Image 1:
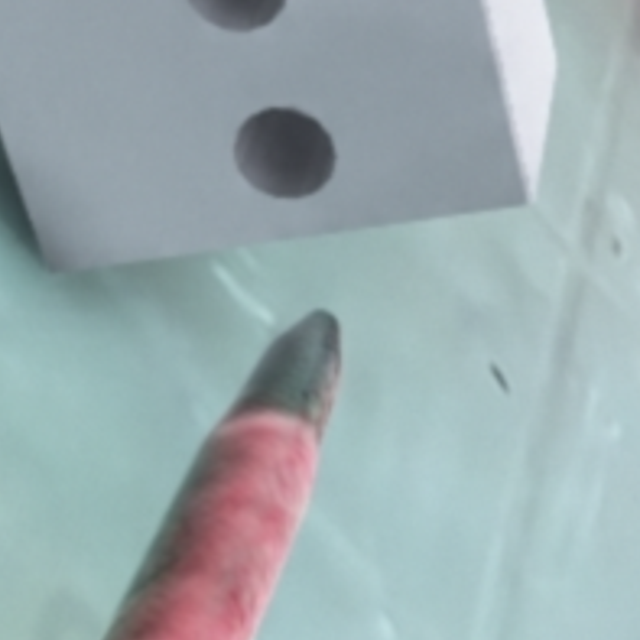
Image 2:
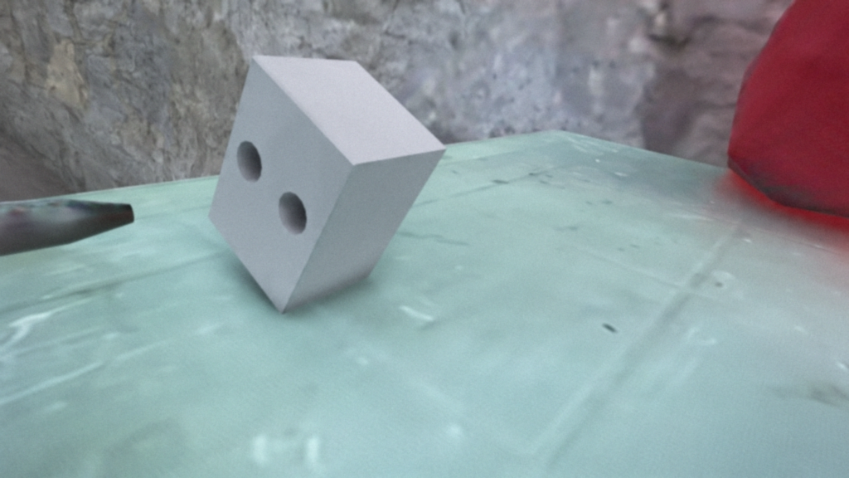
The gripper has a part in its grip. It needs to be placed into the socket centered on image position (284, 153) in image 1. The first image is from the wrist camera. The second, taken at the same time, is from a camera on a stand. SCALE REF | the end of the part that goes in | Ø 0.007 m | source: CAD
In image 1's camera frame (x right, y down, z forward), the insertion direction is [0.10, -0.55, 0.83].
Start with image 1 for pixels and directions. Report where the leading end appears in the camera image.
(320,326)

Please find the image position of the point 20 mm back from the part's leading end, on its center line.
(264,447)

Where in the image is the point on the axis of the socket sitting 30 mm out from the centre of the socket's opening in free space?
(222,332)

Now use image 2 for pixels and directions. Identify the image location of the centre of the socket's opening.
(292,213)

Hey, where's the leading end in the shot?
(130,213)

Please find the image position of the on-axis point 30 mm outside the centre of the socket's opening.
(141,250)

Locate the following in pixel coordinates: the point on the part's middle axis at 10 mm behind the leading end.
(47,223)

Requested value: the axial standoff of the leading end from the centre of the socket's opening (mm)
32 mm

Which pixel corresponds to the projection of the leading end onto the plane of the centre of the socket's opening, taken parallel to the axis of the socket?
(303,181)

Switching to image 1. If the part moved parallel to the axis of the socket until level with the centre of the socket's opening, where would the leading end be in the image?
(375,134)

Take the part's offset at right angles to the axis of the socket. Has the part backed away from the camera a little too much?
No

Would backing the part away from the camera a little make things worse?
No

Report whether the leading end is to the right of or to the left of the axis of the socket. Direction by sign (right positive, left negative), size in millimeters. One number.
7

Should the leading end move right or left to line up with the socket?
Left

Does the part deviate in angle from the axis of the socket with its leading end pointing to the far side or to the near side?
Far side

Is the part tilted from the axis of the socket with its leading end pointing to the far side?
Yes

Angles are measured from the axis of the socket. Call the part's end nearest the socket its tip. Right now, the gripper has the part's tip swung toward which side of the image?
Right

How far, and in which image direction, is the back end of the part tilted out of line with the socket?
4° to the left

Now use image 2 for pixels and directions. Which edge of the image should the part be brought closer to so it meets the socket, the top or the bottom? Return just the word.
bottom
